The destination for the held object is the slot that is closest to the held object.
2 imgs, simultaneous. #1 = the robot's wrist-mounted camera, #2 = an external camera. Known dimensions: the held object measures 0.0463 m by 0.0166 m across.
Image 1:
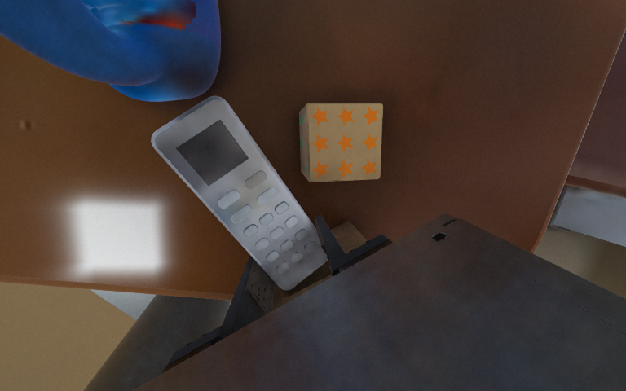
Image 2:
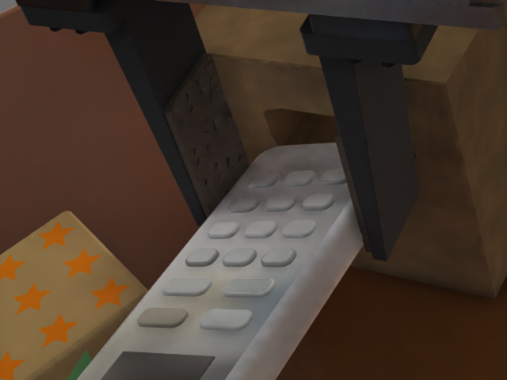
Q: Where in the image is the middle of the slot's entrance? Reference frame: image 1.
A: (310, 276)

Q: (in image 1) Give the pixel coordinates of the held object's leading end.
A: (307, 270)

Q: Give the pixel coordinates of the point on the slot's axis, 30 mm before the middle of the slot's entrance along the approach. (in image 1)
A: (292, 244)

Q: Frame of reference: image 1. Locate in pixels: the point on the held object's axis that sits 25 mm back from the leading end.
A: (291, 248)

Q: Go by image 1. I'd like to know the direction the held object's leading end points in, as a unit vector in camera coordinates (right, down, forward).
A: [0.48, 0.75, 0.45]

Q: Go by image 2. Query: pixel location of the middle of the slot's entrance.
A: (339, 141)

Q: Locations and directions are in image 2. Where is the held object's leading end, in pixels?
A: (336, 159)

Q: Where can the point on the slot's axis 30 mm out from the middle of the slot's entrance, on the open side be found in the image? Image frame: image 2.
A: (292, 212)

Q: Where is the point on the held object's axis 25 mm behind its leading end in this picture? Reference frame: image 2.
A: (302, 206)

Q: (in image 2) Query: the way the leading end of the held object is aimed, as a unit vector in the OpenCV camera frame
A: [0.44, -0.56, 0.70]

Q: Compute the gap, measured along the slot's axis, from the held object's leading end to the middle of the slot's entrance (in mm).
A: 3.5

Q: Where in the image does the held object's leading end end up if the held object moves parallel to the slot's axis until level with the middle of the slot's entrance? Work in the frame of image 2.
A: (341, 151)

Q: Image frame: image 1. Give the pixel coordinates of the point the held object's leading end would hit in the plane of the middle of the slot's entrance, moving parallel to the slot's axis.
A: (309, 273)

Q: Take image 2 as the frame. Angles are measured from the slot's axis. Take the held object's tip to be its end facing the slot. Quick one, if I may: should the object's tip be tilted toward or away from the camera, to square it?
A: Toward

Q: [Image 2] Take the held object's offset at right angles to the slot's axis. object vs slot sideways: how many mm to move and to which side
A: 2.2 mm, left

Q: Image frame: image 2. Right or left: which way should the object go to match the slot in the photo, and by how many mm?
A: Left, 2.2 mm

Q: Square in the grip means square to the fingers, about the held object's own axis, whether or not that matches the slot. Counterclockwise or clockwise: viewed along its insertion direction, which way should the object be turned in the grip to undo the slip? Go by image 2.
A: It should be turned clockwise in the grip.

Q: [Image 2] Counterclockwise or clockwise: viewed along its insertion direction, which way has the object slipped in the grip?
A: It has slipped counterclockwise in the grip.

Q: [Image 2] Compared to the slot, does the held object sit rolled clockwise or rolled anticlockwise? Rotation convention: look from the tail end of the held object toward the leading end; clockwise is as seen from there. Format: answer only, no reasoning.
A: Anticlockwise

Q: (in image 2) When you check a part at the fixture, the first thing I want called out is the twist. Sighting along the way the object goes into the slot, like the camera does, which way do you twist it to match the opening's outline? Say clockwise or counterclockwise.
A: clockwise

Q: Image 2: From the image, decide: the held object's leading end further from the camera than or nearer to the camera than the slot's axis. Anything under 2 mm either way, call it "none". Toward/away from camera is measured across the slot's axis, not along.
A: Further

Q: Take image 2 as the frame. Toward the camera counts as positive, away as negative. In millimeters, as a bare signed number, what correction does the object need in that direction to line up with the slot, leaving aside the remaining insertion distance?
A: 3.6

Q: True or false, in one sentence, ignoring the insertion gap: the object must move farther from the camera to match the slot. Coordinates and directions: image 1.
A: False, it must not move farther from the camera.
